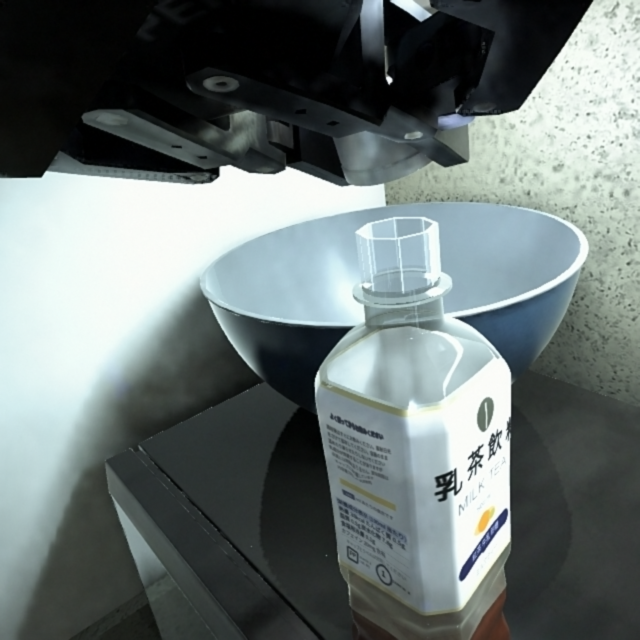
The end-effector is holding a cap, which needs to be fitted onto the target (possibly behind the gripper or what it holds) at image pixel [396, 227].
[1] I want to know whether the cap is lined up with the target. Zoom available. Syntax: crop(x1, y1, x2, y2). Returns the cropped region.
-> crop(320, 90, 470, 240)
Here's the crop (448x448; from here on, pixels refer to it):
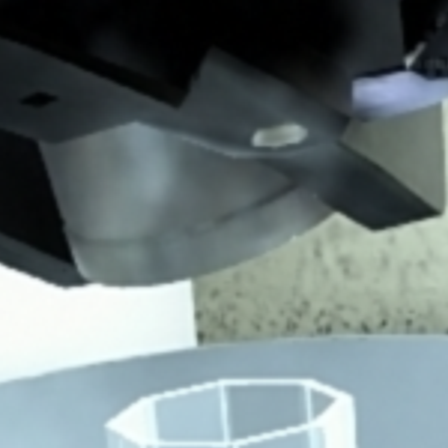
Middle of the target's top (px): (228, 410)
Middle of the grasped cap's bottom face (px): (221, 213)
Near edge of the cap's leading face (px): (233, 269)
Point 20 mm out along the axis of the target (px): (213, 221)
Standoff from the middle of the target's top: 20.4 mm
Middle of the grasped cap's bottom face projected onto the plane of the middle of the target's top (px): (236, 404)

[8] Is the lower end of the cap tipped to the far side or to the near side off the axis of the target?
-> Far side

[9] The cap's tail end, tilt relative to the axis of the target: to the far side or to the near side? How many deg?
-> 12 degrees to the near side

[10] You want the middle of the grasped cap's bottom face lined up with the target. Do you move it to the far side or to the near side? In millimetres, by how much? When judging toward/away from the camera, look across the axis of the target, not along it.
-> 1.9 mm to the near side

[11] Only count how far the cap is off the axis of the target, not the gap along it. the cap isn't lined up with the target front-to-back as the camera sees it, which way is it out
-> back, away from the camera

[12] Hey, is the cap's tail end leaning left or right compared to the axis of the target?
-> Left

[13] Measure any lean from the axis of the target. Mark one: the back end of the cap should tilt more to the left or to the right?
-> right
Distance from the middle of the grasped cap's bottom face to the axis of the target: 2.1 mm
